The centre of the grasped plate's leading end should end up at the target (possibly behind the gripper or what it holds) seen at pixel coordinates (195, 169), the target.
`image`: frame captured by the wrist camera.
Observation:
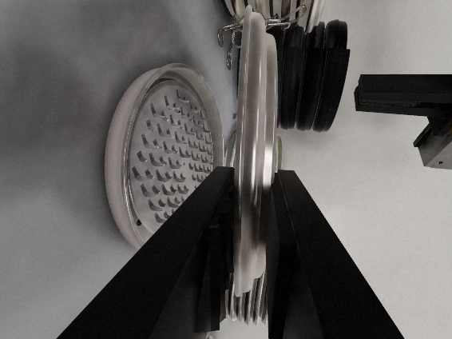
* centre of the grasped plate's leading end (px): (243, 164)
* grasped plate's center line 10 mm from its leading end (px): (258, 165)
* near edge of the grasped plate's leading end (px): (234, 153)
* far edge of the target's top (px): (223, 170)
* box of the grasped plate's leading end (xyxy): [232, 5, 248, 296]
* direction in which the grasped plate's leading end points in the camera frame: [-1.00, -0.04, -0.03]
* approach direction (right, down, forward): [-0.98, -0.12, 0.14]
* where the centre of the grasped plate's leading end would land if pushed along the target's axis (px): (179, 158)
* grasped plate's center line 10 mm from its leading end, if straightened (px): (258, 166)
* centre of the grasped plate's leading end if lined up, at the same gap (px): (249, 175)
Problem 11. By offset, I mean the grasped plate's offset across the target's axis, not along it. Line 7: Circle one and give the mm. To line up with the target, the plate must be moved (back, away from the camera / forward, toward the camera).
Back, away from the camera, 25.7 mm
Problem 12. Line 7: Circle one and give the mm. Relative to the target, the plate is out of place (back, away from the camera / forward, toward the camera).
Forward, toward the camera, 25.7 mm
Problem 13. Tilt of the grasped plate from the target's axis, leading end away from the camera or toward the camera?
toward
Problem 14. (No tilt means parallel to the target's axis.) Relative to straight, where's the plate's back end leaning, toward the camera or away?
It's leaning away from the camera.
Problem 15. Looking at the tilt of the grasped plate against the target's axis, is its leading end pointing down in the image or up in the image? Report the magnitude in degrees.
3 degrees down
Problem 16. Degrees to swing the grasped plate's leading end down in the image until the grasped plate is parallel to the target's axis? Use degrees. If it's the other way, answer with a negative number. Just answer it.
-3
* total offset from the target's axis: 26.6 mm
